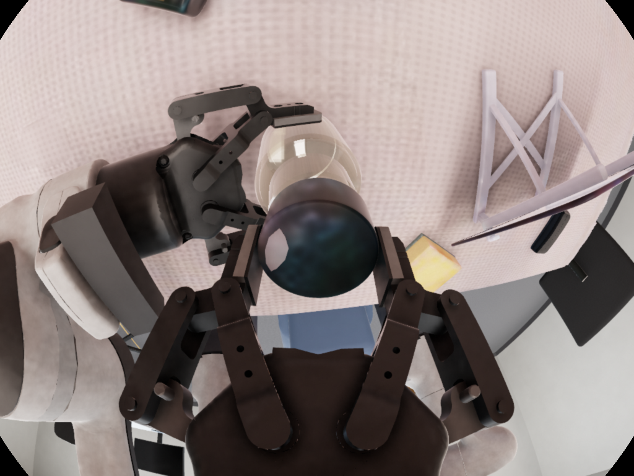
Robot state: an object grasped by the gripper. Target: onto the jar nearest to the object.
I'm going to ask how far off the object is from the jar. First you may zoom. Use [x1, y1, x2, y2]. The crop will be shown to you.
[230, 160, 390, 320]
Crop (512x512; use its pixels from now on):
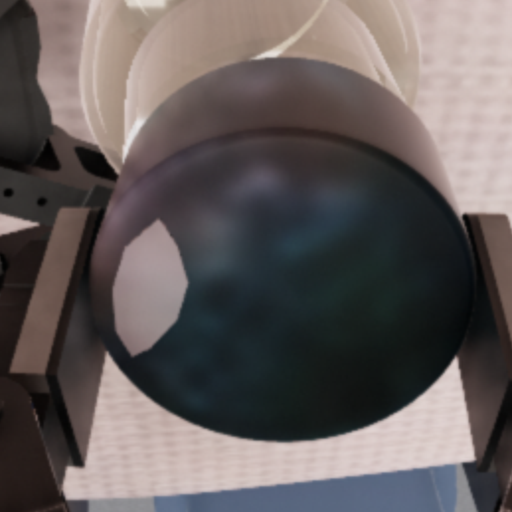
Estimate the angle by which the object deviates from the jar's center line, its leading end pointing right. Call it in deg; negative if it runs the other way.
7
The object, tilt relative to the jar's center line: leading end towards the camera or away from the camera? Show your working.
If it were straight, the object would be seen about 39° from end-on
It's seen about 31° from end-on
Its tail end leans 39 - 31 = 8° towards the camera, so its leading end points away from the camera
So: Away
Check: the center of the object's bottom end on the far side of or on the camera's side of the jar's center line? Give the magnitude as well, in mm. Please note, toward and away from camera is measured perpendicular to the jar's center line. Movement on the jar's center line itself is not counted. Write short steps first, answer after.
Leading end at [283, 213], jar at [273, 173]
Gap along the axis ≈ 8.3 mm
Pushed straight on, it lands at [277, 186]
Its miss has a component of 13.7 px away from the camera
Scale that way ≈ 4.33 px/mm
Offset = 13.7 / 4.33 = 3.2 mm
So: 3.2 mm to the far side
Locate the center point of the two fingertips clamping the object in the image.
[283, 259]
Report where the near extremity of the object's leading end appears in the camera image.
[252, 58]
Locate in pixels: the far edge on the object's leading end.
[308, 340]
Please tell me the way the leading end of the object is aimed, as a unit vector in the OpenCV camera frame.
[0.01, -0.56, 0.83]
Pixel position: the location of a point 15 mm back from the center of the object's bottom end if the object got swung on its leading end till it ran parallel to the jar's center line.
[295, 269]
